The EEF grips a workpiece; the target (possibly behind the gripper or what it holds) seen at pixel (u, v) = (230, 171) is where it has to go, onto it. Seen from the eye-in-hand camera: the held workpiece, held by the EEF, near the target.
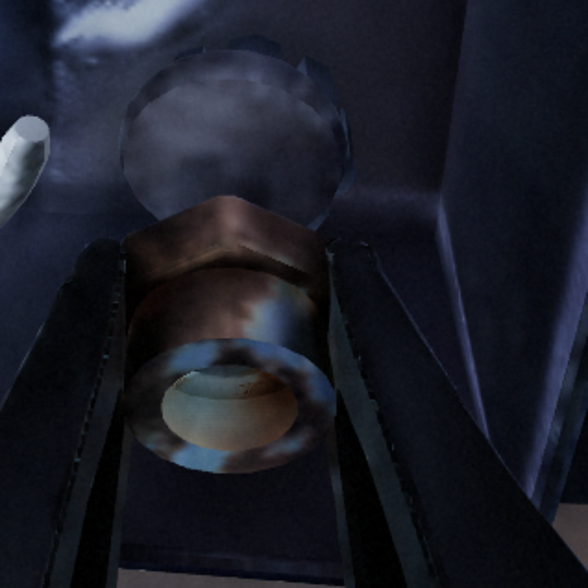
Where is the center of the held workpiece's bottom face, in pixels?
x=225, y=276

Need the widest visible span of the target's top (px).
219 px

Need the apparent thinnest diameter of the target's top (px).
165 px

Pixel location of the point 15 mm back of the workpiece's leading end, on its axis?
x=229, y=399

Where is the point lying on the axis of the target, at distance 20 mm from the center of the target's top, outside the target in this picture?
x=222, y=300

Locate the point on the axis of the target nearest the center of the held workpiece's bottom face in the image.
x=224, y=264

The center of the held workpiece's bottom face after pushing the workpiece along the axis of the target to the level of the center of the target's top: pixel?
x=230, y=182

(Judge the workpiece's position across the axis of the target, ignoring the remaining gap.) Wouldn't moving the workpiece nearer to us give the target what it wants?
Yes

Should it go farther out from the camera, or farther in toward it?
Farther in toward the camera, 2.0 mm.

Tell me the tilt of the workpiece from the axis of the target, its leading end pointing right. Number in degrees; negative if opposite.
-4.3

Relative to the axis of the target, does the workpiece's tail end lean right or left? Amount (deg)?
right, 4.3 deg

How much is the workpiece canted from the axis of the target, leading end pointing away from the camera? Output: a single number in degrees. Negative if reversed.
0.4

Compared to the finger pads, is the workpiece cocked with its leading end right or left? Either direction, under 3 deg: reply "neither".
neither
